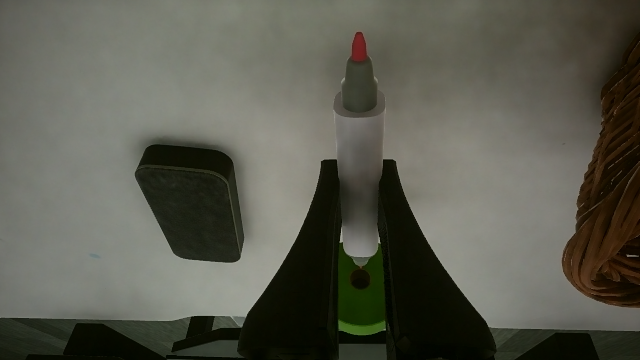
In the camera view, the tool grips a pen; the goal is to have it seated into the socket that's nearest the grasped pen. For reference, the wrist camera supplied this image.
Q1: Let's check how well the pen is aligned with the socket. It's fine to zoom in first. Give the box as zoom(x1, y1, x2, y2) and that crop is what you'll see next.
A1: zoom(310, 220, 410, 320)
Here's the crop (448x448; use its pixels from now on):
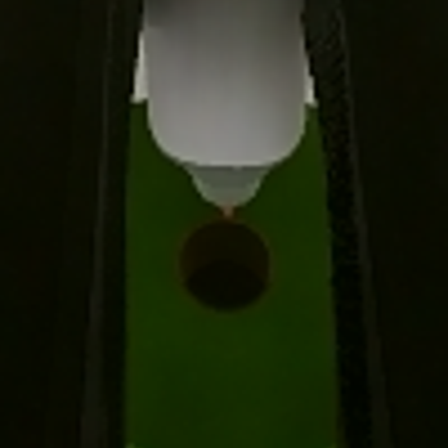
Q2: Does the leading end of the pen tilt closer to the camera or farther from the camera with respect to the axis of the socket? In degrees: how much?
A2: closer, 6°
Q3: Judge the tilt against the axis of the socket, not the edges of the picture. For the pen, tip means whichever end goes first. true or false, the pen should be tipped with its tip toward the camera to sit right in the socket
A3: false
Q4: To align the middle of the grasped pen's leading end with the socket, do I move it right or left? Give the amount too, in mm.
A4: left, 0.3 mm
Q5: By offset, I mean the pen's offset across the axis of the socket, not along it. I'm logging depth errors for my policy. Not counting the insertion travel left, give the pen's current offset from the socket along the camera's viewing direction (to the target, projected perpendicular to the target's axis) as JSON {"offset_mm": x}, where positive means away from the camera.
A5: {"offset_mm": -1.9}
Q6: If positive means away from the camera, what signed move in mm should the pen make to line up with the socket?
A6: +1.9 mm
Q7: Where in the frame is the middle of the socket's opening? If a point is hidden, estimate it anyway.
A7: x=224, y=263
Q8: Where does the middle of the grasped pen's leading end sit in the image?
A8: x=227, y=215
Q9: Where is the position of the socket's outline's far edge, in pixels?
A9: x=225, y=221
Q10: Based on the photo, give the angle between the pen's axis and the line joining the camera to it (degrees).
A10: 30°
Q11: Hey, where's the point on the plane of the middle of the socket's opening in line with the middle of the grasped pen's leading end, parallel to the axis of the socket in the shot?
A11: x=227, y=278
